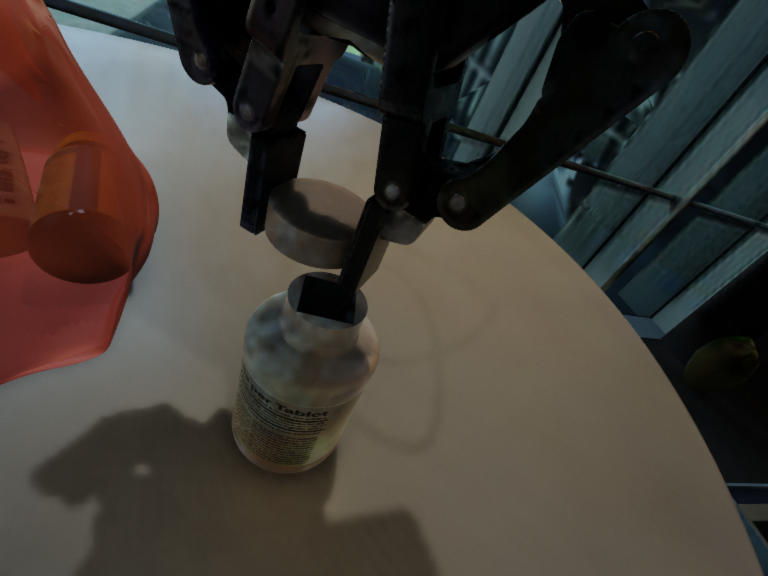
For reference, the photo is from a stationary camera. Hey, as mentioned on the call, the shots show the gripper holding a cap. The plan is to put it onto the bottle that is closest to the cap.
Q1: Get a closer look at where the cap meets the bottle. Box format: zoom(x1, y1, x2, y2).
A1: zoom(160, 190, 390, 420)
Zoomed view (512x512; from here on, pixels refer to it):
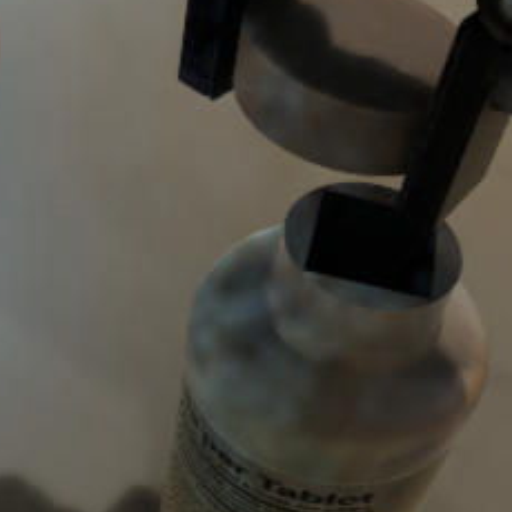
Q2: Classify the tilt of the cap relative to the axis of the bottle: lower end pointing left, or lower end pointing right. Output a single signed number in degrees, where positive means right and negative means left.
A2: -0.4
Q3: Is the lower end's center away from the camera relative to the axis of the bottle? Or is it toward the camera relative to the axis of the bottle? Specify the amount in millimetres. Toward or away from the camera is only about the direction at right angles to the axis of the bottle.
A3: Away, 16.8 mm
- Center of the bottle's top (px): (375, 241)
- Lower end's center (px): (351, 99)
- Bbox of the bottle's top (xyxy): [282, 181, 461, 310]
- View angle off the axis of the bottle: 48.2°
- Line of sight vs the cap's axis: 55.0°
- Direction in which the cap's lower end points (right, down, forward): [-0.33, 0.70, 0.63]
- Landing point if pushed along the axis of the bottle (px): (333, 165)
